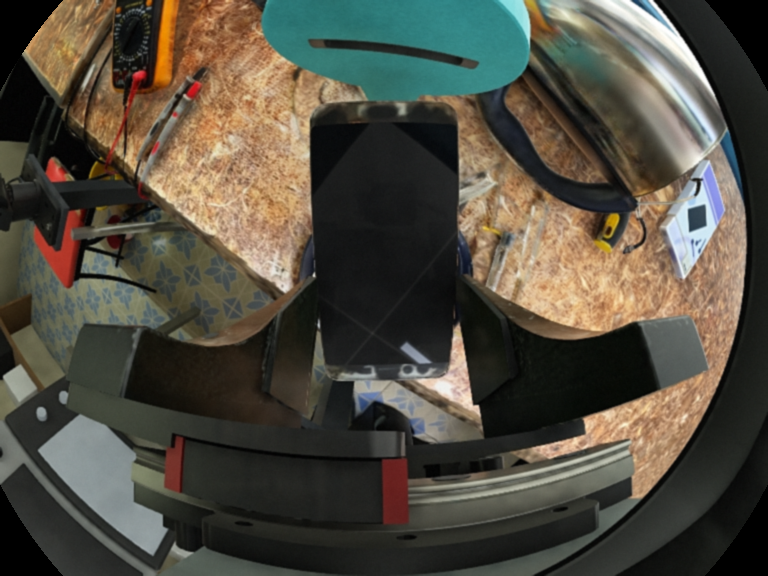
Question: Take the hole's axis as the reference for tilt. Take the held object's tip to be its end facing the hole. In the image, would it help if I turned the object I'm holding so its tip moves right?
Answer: Yes

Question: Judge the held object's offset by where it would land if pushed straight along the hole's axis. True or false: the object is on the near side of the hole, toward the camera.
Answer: True

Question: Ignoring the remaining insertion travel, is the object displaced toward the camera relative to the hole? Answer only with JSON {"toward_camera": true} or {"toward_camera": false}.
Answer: {"toward_camera": true}
